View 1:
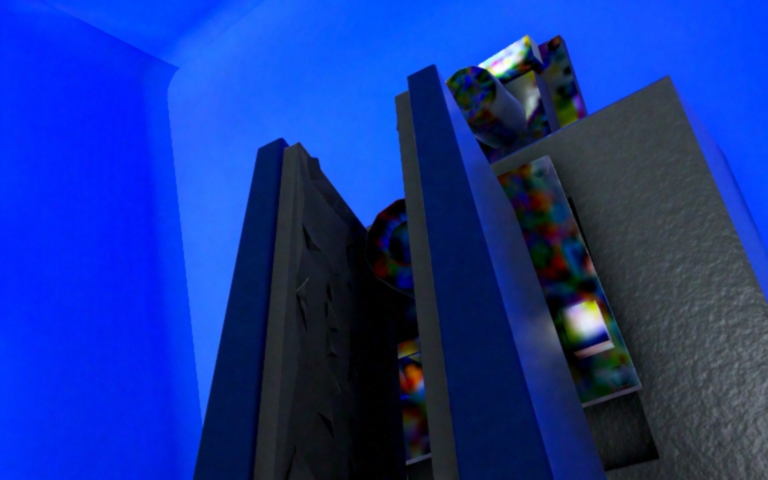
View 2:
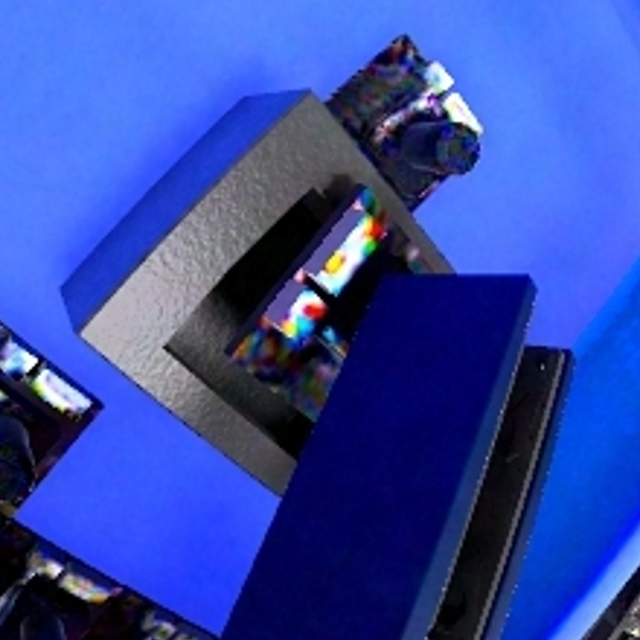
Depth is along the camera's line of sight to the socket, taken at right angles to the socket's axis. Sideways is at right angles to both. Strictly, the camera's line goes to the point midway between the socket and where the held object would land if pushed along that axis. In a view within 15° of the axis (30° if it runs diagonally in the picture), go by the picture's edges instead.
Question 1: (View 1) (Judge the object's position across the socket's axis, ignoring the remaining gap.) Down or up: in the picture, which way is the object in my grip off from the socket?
up

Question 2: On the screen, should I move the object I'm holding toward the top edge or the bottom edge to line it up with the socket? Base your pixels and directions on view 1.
bottom

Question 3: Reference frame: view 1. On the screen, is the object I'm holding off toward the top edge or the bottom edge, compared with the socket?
top

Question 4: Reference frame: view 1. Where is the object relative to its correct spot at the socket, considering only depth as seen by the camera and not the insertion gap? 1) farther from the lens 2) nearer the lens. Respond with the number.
1

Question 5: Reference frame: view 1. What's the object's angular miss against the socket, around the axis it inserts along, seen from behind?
3 degrees counterclockwise

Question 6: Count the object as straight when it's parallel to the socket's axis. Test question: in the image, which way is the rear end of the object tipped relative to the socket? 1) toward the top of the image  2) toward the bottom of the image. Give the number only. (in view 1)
1

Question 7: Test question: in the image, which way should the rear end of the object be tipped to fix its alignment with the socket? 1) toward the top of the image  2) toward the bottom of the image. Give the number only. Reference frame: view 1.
2

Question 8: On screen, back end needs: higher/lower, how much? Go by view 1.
Lower, 9°

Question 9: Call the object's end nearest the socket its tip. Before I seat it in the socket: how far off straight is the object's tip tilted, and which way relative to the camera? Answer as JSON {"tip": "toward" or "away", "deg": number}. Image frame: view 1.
{"tip": "away", "deg": 9}
